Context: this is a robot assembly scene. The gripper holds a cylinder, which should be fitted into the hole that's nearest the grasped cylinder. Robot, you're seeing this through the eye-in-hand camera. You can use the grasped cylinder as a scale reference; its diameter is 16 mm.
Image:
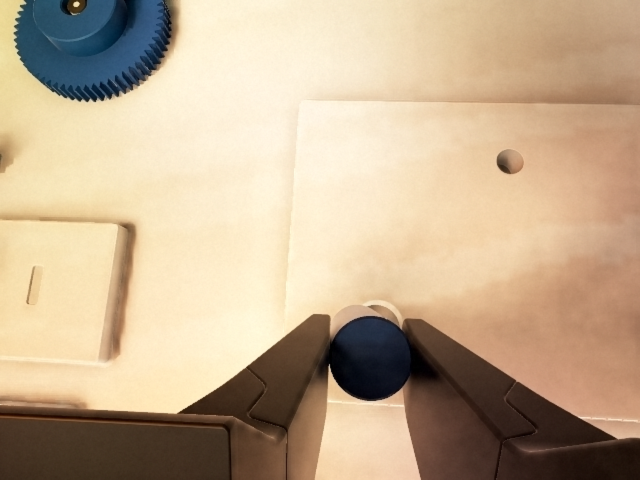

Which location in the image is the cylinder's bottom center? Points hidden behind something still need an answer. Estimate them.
[357, 332]

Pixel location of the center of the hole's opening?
[377, 326]

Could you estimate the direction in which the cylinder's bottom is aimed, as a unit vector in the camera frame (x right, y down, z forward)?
[0.02, 0.09, 1.00]

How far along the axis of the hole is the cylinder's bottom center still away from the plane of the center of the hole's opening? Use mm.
Can't tell exactly from nearly end-on: probably 3 to 21 mm. A look from the side would settle it.

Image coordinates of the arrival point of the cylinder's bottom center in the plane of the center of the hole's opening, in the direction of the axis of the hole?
[356, 335]

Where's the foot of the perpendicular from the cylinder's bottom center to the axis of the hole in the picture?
[380, 322]

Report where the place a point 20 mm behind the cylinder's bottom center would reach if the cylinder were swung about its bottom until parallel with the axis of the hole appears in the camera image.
[357, 328]

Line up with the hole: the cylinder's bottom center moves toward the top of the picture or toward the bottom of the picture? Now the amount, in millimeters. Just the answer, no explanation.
3 mm up

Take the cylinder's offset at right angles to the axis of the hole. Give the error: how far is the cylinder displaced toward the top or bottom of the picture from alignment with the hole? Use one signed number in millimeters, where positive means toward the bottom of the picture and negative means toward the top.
+3 mm

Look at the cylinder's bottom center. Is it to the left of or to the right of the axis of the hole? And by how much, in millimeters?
7 mm left

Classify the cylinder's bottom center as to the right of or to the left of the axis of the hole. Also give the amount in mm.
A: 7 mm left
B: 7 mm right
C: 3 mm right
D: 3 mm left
A

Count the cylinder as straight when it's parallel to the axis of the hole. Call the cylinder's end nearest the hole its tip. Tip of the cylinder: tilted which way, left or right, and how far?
3° to the left

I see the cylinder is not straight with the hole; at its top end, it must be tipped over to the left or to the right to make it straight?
It must be tipped to the left.

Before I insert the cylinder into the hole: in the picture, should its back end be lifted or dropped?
Lifted

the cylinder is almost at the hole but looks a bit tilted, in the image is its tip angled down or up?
its tip is angled up.
